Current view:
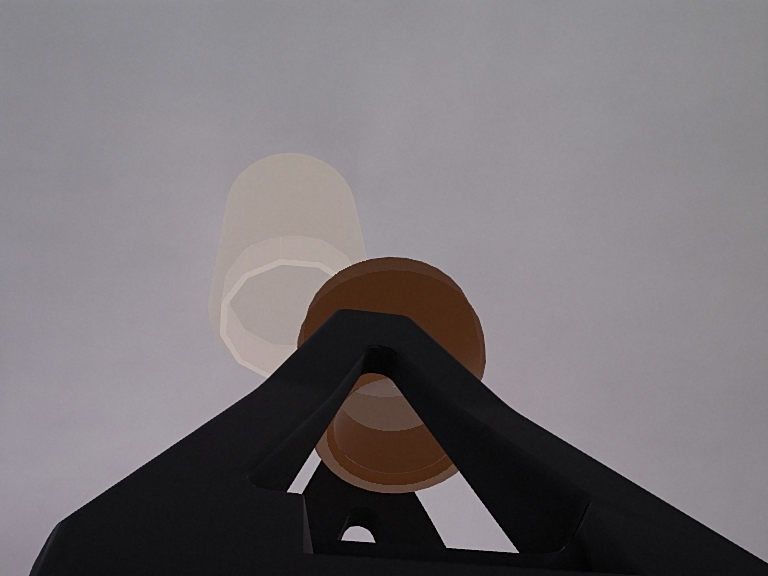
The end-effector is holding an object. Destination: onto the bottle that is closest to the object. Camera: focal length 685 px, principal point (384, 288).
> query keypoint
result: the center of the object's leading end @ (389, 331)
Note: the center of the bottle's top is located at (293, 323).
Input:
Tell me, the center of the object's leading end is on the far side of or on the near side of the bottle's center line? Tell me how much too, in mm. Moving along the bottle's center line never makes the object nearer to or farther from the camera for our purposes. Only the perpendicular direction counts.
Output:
Near side, 1 mm
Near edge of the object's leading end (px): (382, 257)
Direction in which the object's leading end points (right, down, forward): [-0.05, -0.51, 0.86]
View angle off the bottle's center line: 33°
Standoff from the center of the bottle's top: 9 mm
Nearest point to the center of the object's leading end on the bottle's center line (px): (294, 346)
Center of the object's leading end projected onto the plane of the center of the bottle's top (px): (384, 309)
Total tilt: 5°
